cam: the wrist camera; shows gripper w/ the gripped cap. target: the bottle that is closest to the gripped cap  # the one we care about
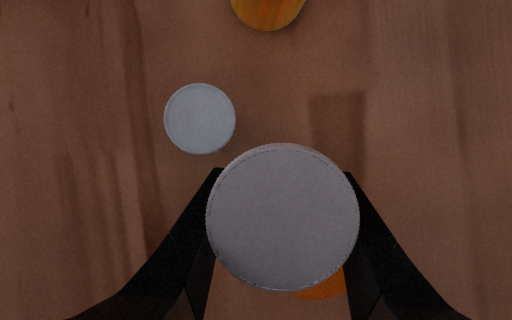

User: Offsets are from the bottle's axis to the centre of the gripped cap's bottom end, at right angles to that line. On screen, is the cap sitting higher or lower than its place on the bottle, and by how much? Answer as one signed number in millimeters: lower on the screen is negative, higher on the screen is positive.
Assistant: +14 mm

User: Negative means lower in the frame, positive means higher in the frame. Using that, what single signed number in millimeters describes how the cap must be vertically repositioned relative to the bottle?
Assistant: -14 mm

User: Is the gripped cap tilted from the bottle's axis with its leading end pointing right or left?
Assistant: Right

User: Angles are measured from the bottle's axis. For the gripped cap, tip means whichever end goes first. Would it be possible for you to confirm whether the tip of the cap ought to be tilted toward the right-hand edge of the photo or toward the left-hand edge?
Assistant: It ought to be tilted toward the left-hand edge.

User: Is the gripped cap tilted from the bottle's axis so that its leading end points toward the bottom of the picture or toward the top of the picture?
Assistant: Up

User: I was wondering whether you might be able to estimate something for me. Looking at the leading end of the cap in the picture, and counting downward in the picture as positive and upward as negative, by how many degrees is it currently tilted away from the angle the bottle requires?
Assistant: -10.2°

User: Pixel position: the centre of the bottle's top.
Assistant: (318, 244)

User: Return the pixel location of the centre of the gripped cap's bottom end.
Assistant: (281, 215)

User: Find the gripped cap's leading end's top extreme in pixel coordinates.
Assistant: (282, 142)

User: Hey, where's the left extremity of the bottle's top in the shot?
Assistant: (261, 245)

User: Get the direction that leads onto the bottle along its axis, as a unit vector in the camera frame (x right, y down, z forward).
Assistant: [-0.08, -0.02, 1.00]

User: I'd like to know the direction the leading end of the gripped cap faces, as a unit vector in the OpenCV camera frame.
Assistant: [0.03, -0.19, 0.98]

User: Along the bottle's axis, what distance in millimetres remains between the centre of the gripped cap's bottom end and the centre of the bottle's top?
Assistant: 20 mm

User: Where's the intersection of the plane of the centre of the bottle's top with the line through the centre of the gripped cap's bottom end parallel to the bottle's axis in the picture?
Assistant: (273, 206)

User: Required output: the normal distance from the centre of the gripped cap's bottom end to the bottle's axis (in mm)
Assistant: 22
